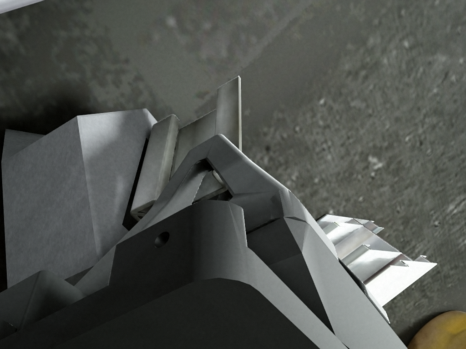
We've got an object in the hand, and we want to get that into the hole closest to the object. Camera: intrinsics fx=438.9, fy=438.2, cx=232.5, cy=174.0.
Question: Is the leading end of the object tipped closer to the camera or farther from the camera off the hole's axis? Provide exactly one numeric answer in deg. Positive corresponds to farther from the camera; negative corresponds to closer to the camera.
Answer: 2
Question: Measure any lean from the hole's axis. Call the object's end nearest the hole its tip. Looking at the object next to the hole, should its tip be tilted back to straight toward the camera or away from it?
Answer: Its tip should be tilted back toward the camera.
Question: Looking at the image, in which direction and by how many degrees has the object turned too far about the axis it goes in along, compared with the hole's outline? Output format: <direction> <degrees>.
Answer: counterclockwise 2
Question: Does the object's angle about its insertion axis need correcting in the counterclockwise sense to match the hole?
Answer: No.
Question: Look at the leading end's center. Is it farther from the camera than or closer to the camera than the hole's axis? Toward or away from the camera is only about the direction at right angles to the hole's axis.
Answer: farther
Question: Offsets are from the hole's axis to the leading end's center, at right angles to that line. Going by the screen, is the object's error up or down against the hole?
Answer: The error is up on the screen.
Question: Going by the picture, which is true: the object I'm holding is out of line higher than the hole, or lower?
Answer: higher
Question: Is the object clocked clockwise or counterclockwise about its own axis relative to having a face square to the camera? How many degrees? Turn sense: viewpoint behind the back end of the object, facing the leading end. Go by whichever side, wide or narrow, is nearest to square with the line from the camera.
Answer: 35° counterclockwise
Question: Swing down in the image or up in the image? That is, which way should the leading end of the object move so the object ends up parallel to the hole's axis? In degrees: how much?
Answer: 0°
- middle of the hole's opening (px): (171, 212)
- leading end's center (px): (176, 199)
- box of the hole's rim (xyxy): [122, 137, 204, 296]
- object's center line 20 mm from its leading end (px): (213, 181)
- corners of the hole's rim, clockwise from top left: (146, 137), (204, 204), (198, 296), (122, 224)
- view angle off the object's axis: 61°
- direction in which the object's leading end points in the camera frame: [-0.84, 0.41, 0.35]
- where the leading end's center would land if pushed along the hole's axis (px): (170, 202)
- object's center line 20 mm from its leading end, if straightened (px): (213, 181)
